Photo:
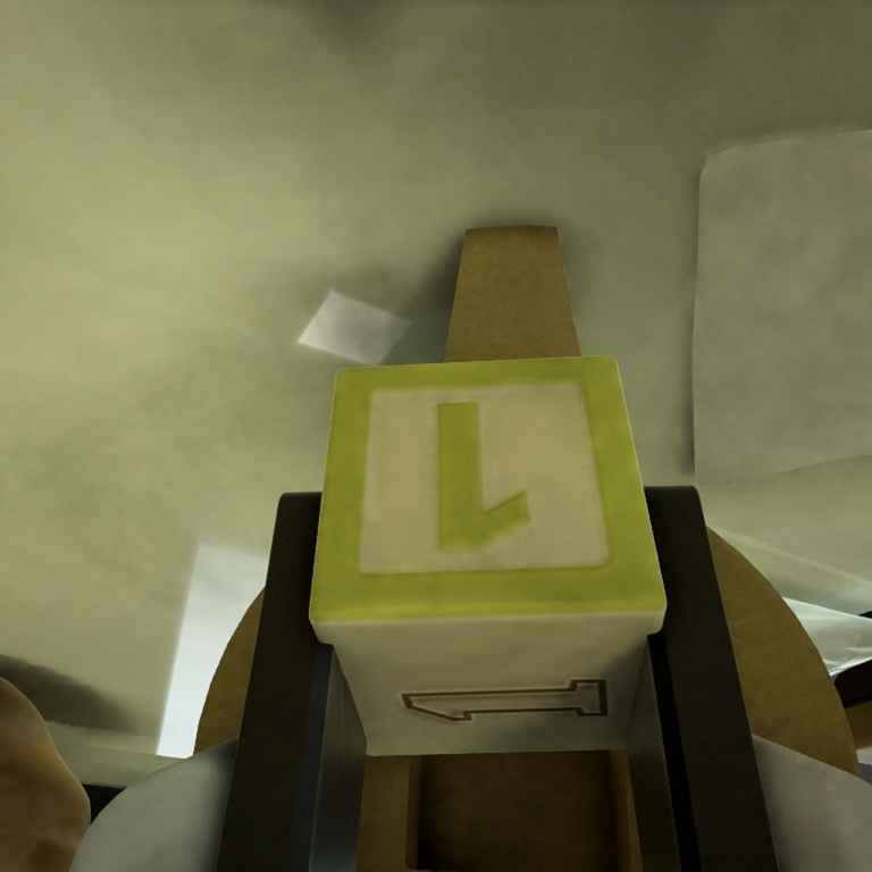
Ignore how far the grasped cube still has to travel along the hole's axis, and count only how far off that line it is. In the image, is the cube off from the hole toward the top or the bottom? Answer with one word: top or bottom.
top
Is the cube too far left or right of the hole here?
left
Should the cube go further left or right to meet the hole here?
right
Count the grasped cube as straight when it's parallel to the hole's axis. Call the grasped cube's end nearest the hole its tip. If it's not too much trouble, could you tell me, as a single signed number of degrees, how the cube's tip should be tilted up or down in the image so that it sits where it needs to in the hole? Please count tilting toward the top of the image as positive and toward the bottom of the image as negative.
+11°
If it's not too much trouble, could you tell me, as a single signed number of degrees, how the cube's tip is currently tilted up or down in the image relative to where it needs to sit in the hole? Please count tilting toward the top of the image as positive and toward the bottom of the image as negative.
-11°
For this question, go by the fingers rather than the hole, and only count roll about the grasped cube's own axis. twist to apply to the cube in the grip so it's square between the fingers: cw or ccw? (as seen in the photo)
cw
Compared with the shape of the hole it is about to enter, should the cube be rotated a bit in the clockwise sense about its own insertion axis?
Yes
